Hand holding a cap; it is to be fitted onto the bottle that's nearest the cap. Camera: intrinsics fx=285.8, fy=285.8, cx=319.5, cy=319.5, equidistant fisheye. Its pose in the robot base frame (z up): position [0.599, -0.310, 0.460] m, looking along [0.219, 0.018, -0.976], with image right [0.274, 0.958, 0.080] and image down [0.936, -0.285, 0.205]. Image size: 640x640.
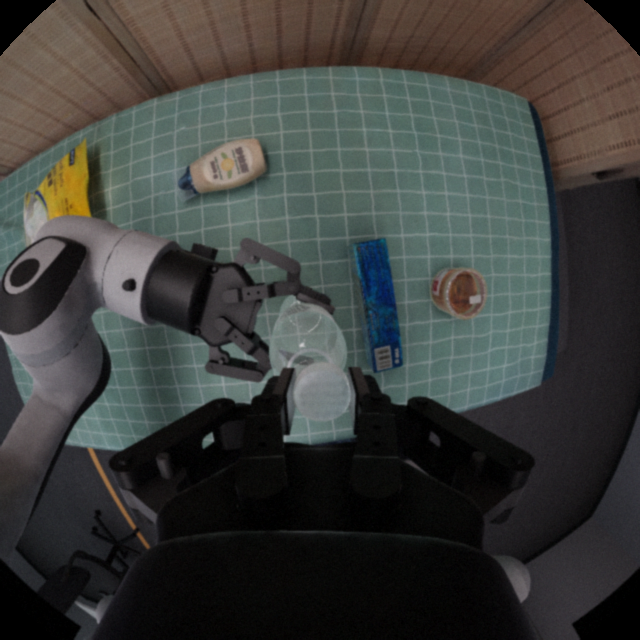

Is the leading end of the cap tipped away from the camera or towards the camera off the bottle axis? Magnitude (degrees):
1 degree away

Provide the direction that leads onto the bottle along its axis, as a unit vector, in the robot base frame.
[0.00, 0.00, -1.00]

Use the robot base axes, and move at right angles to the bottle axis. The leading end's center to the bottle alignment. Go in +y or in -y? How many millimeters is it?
4.8 mm -y

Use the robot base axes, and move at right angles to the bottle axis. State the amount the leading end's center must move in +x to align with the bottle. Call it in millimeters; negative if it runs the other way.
-1.0

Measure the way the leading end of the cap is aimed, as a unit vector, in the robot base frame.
[0.04, 0.08, -1.00]

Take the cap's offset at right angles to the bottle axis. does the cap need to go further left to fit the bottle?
yes

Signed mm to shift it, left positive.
4.8 mm
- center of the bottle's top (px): [311, 379]
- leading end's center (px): [321, 386]
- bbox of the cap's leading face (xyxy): [294, 361, 348, 410]
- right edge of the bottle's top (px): [333, 376]
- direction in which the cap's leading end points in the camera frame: [0.00, -0.19, 0.98]
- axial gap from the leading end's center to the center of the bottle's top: 11.0 mm
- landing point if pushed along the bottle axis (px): [320, 379]
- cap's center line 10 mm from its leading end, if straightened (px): [323, 394]
